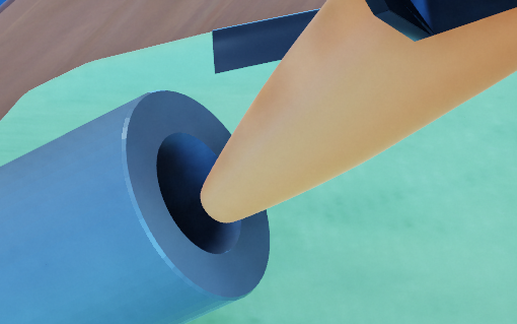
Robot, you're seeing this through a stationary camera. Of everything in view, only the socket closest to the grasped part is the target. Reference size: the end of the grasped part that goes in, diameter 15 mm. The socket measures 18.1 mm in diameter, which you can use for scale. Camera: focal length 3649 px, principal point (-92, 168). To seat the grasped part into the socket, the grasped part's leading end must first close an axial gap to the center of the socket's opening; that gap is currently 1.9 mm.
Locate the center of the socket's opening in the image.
(199, 193)

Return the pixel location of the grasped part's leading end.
(211, 209)

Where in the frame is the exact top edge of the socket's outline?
(171, 134)

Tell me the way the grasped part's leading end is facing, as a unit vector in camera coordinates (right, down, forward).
[-0.59, 0.55, 0.59]

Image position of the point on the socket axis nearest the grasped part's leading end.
(209, 188)

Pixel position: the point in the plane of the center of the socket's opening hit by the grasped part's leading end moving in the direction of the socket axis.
(201, 214)

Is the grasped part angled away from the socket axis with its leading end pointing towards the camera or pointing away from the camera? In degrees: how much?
away, 1.4 degrees

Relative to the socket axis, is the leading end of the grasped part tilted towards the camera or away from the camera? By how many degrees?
away, 1.4 degrees

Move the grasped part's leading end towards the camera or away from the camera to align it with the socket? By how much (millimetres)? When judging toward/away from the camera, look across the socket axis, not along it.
away, 1.9 mm

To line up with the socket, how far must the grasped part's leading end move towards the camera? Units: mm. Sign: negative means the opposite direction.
-1.9
